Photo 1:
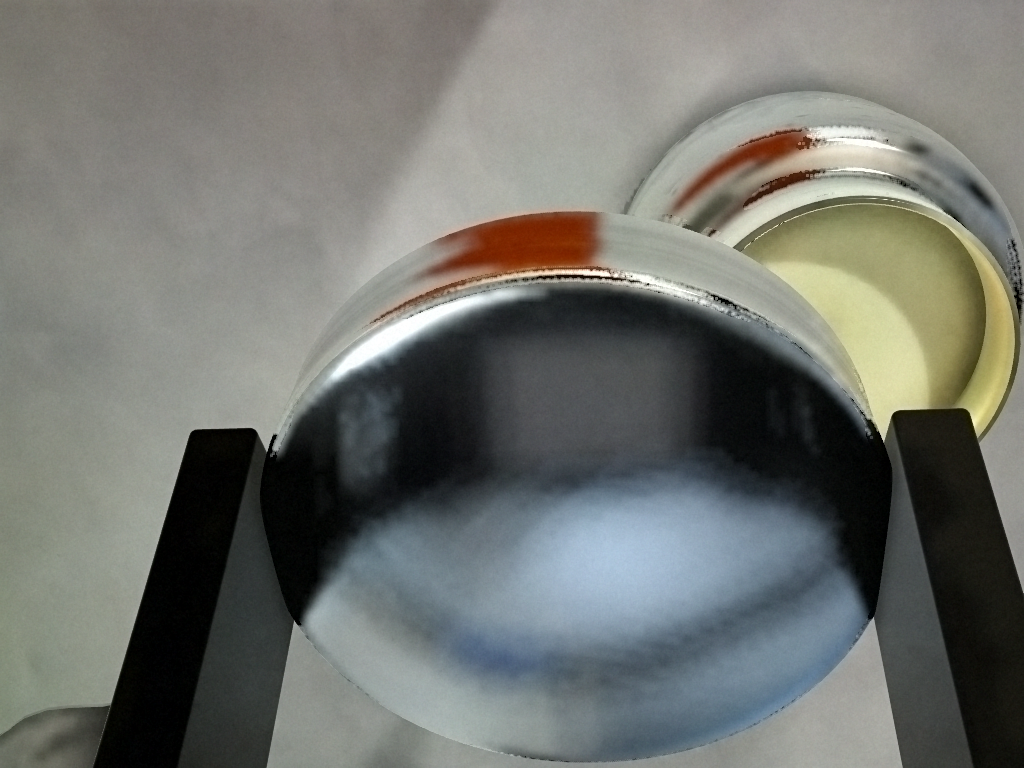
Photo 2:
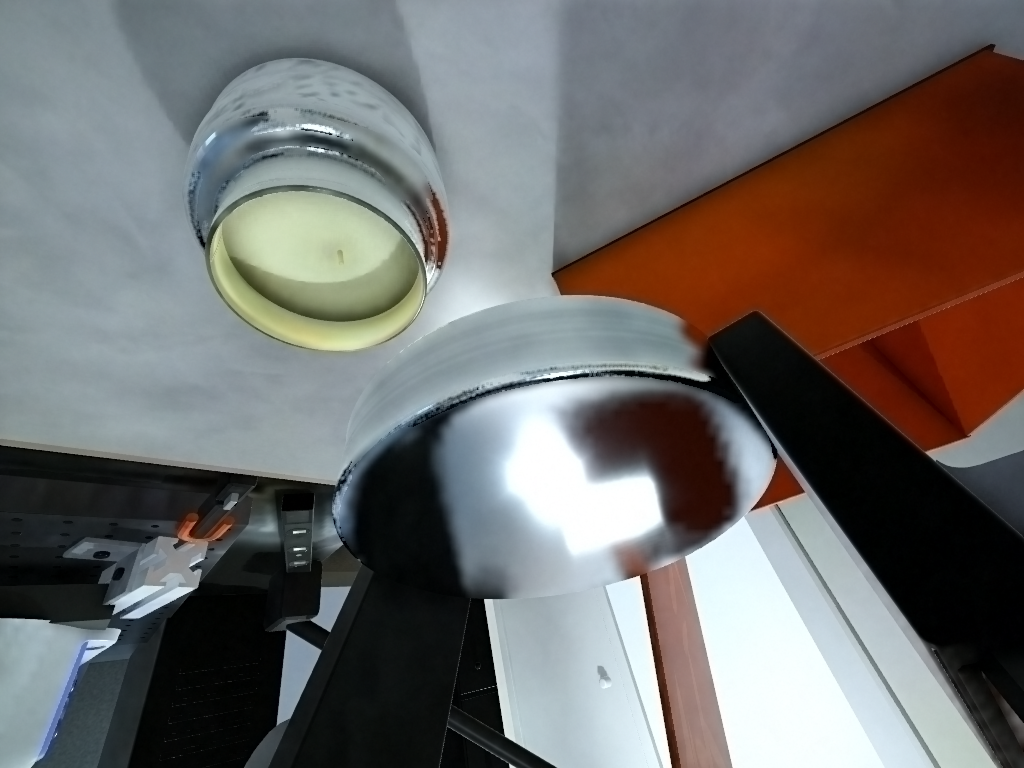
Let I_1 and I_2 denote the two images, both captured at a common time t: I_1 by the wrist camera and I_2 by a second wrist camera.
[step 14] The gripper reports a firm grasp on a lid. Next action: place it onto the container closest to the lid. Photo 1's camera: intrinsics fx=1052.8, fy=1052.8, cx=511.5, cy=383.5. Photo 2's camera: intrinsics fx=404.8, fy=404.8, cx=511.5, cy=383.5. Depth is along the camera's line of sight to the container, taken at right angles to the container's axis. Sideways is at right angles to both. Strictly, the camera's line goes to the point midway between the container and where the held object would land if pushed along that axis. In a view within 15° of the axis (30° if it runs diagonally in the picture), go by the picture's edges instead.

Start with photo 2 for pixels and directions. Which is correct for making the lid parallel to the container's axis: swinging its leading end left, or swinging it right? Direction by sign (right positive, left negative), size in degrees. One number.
-7.2

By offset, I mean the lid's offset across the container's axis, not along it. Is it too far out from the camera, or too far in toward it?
Too far in toward the camera, 22.5 mm.

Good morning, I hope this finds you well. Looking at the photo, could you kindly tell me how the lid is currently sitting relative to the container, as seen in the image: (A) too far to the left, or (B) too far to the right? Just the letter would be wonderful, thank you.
B

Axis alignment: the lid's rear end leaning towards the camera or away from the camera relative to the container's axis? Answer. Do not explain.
Towards

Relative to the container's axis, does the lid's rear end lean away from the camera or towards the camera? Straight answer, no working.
Towards
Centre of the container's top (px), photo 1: [847, 361]
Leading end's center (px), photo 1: [574, 479]
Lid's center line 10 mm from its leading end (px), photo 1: [572, 539]
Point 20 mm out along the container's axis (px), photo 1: [875, 405]
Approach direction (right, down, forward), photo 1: [0.08, -0.37, 0.93]
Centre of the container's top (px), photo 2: [326, 285]
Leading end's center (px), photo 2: [544, 454]
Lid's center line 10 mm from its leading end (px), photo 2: [554, 507]
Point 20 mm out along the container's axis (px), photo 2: [321, 333]
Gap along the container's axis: 74.5 mm
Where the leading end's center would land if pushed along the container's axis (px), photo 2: [476, 218]
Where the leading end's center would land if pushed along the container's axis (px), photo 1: [583, 285]
